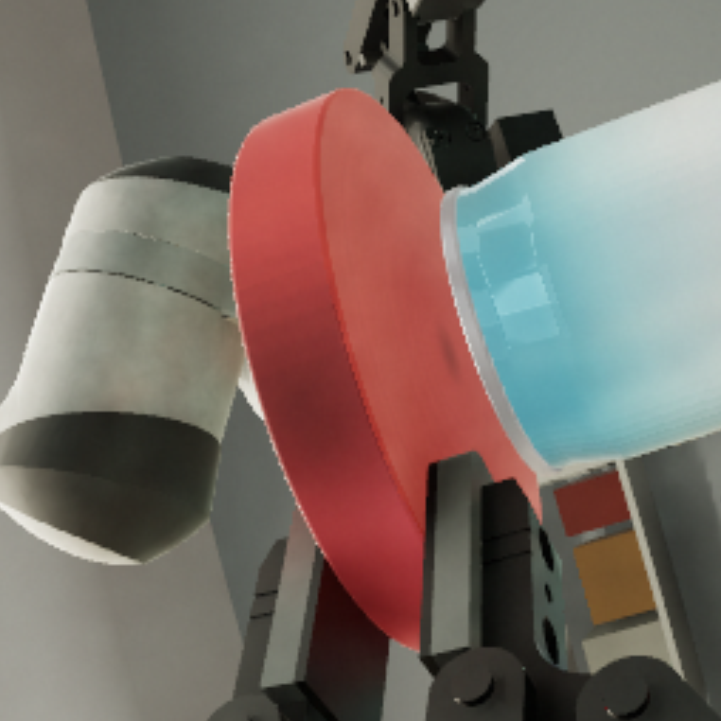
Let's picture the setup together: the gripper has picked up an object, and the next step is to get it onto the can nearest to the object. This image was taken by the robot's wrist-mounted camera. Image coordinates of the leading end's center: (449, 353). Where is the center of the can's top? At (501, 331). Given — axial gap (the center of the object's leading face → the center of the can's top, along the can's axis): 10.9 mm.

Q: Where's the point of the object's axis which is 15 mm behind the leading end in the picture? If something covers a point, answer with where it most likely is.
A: (370, 379)
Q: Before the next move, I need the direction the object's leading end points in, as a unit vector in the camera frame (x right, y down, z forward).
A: [0.89, -0.30, -0.34]
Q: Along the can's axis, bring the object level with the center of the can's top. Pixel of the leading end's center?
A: (508, 333)
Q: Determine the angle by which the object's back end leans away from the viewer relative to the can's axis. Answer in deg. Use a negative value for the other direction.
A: 0
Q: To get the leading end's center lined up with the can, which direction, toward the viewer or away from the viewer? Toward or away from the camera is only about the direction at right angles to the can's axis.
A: toward
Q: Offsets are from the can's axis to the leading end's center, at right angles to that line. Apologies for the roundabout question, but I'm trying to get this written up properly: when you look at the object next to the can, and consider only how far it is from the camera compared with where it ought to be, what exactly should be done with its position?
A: Move it closer to the camera
